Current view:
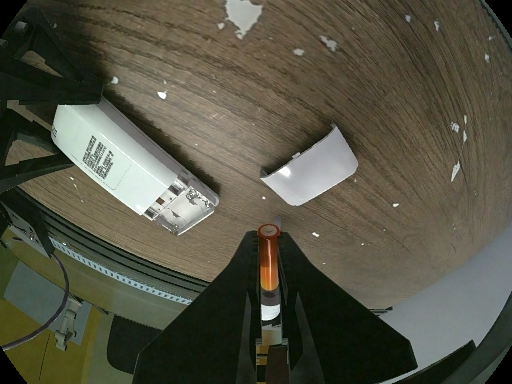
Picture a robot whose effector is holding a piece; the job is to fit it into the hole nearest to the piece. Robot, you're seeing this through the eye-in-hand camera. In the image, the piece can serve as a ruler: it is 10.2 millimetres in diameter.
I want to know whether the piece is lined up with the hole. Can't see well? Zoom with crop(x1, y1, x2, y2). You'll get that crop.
crop(230, 240, 330, 340)
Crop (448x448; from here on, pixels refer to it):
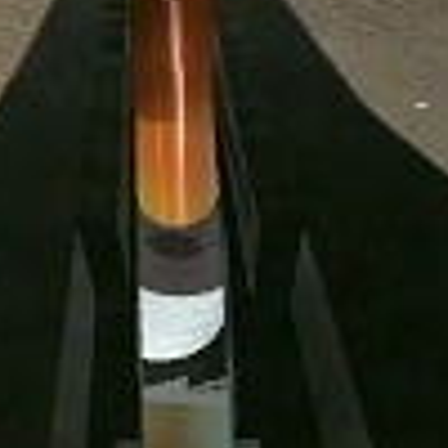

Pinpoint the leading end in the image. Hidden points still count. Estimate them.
(176, 197)

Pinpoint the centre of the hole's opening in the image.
(178, 219)

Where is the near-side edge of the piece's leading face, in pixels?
(169, 228)

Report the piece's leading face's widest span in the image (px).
77

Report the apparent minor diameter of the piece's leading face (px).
62

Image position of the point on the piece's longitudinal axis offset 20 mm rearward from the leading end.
(175, 104)

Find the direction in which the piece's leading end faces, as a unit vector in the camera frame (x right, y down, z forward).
[0.05, 0.86, 0.51]

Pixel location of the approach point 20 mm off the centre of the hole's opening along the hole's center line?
(191, 158)

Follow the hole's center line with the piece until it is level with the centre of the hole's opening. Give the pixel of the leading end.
(175, 206)

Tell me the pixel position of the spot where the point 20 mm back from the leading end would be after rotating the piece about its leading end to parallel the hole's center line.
(190, 131)

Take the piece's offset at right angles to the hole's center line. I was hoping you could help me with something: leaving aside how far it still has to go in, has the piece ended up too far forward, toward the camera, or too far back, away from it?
back

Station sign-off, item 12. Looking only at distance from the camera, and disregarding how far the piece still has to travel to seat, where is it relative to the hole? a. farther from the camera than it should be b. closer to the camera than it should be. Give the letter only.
a

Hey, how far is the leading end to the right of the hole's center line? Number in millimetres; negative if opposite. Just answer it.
-0.8

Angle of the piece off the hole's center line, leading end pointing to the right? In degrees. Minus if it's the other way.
6

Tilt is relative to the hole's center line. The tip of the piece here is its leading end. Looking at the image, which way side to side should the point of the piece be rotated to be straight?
Left

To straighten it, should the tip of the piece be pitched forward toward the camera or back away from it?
The tip should be pitched back away from the camera.
